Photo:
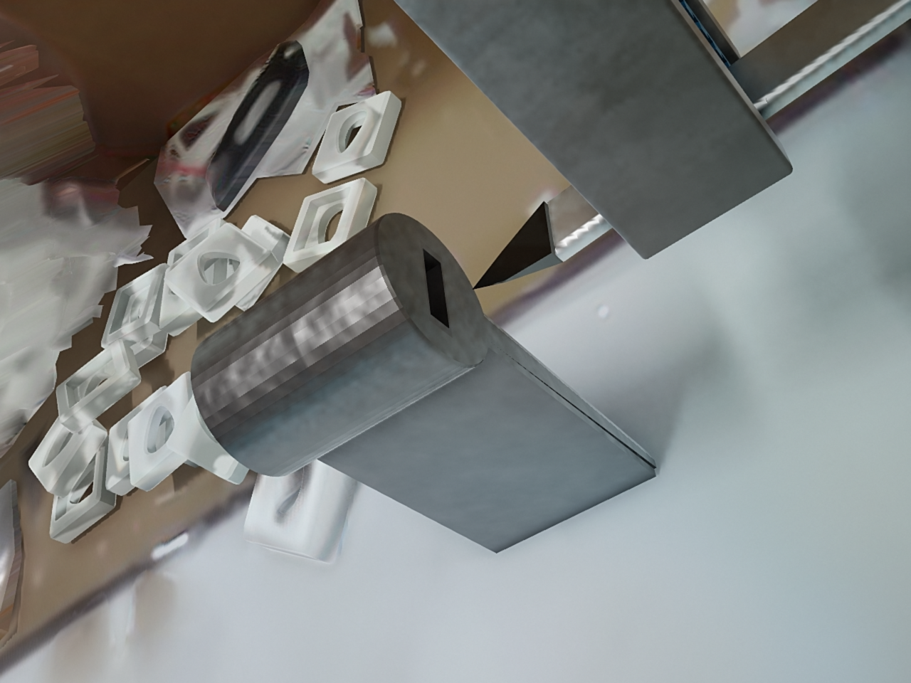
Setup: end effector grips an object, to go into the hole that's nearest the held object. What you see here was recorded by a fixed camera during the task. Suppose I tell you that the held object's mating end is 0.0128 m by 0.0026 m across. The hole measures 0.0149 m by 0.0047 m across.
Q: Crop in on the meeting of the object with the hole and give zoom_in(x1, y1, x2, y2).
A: zoom_in(400, 180, 620, 400)
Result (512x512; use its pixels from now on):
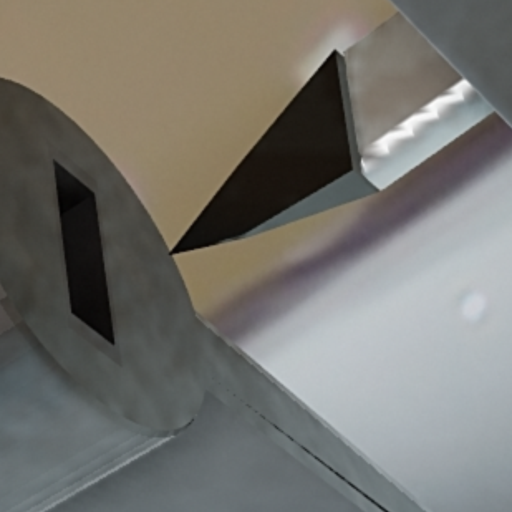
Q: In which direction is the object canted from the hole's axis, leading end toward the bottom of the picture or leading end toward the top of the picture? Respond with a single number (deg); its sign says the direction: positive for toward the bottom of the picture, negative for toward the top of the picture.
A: 4
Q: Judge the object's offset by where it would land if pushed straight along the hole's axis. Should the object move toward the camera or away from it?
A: toward
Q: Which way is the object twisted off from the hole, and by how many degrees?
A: Clockwise, 6°
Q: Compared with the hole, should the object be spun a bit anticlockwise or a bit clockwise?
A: anticlockwise
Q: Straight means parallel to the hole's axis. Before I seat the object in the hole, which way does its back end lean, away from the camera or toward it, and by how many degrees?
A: Toward the camera, by 4 degrees.
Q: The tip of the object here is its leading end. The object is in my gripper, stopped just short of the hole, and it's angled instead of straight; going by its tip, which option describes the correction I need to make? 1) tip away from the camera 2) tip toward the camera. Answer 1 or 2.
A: 2
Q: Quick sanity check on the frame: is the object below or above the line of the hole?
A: Below
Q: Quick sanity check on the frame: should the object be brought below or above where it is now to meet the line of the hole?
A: Above
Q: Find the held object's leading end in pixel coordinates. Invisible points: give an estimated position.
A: x=167, y=255
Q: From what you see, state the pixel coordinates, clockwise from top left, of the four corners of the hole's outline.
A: x=53, y=158, x=94, y=193, x=115, y=346, x=71, y=312
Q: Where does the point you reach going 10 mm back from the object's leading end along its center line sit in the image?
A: x=276, y=176
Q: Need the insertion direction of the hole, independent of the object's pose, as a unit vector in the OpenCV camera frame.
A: [-0.78, 0.47, 0.41]
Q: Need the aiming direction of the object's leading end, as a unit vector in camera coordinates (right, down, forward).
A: [-0.72, 0.51, 0.47]
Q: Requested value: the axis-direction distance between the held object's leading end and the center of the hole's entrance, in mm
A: 4.6
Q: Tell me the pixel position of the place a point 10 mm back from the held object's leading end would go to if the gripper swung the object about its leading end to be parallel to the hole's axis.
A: x=284, y=183
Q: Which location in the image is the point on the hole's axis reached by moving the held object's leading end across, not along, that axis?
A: x=134, y=217
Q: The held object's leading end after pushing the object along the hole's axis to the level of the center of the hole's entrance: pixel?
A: x=115, y=287
